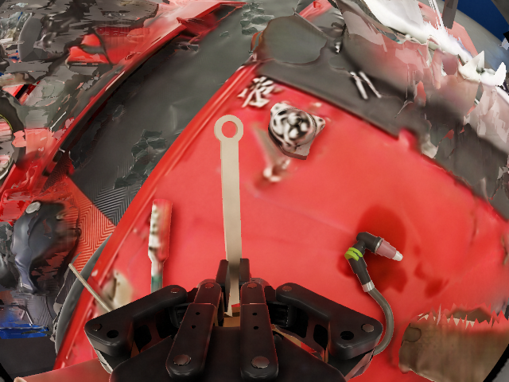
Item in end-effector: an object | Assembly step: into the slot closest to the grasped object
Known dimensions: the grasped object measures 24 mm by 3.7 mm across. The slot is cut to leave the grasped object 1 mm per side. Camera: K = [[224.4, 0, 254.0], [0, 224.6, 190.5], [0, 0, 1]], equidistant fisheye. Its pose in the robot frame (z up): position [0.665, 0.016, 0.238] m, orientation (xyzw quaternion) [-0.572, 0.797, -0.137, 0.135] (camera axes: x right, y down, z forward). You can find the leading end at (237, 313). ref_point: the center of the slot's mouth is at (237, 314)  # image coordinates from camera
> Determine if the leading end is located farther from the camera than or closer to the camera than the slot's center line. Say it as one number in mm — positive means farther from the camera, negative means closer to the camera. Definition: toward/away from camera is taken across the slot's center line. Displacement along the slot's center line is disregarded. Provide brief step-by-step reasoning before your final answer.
Leading end at (237, 313), slot at (237, 314)
Gap along the axis ≈ 1.1 mm
Pushed straight in, it lands at (238, 314)
Its miss has a component of 0.3 px closer to the camera
Scale that way ≈ 0.78 px/mm
Offset = 0.3 / 0.78 = 0.4 mm
So: -0.4

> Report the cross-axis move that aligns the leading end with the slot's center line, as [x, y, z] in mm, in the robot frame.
[0.3, 0.5, -0.3]

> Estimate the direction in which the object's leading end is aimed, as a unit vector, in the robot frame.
[-0.80, 0.27, -0.53]

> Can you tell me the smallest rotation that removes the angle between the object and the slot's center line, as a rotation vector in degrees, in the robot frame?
[-5, -1, 6]

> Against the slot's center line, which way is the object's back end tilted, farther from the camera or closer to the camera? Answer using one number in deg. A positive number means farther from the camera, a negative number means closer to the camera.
0

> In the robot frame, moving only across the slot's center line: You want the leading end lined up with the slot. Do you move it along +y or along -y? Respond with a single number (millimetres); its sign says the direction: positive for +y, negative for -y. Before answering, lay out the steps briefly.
Move right ≈ -0.4 mm, along [-0.05, -0.98, -0.17]
Move farther from the camera ≈ 0.4 mm, along [0.58, 0.11, -0.81]
y: -0.4 × -0.98 + 0.4 × 0.11 = 0.4 mm
So: 0.4

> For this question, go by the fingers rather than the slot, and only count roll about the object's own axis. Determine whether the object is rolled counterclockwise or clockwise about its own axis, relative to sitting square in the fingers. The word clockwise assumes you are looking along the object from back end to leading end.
counterclockwise

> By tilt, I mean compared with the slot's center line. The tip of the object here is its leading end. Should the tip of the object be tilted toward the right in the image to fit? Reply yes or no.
yes

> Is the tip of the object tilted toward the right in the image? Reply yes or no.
no

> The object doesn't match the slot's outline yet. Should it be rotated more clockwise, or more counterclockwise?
It should be rotated more clockwise.

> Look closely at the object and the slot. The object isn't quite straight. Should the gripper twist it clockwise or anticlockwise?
clockwise
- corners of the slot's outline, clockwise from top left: (222, 313), (253, 310), (253, 314), (222, 318)
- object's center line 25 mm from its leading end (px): (236, 289)
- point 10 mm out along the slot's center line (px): (235, 305)
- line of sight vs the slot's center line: 48°
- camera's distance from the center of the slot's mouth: 19.5 cm
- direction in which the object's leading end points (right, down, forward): [0.02, 0.98, 0.18]
